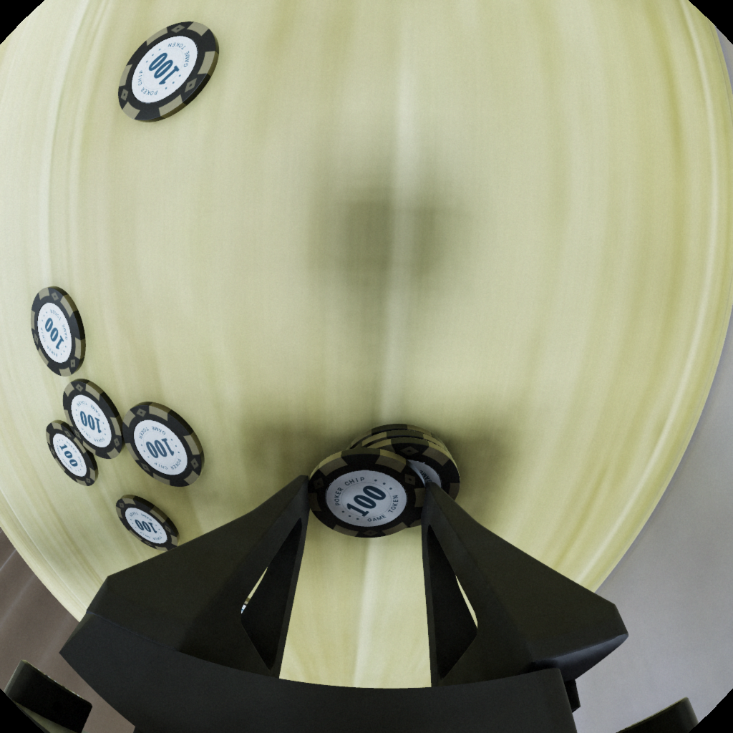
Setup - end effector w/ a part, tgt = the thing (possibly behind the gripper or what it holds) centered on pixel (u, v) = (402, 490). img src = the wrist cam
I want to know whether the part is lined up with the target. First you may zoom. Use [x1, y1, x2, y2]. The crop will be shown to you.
[170, 380, 520, 730]
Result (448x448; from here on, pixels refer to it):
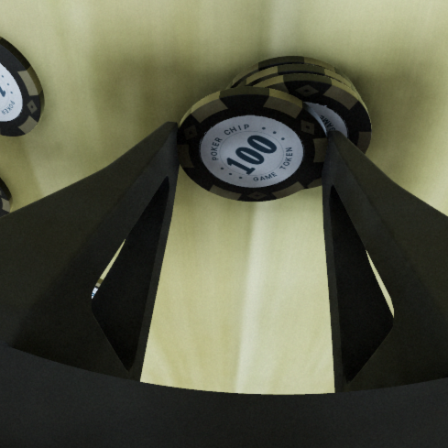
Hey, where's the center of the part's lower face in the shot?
[251, 146]
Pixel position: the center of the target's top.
[297, 141]
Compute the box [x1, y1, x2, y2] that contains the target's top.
[222, 80, 372, 190]
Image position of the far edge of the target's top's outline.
[296, 190]
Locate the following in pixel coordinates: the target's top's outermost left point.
[221, 142]
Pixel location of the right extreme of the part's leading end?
[327, 143]
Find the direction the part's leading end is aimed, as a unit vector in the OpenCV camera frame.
[0.03, -0.37, 0.93]
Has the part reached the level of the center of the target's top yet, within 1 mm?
yes
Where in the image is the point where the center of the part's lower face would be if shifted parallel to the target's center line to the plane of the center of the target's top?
[252, 144]
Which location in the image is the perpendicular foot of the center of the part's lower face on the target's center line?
[297, 143]
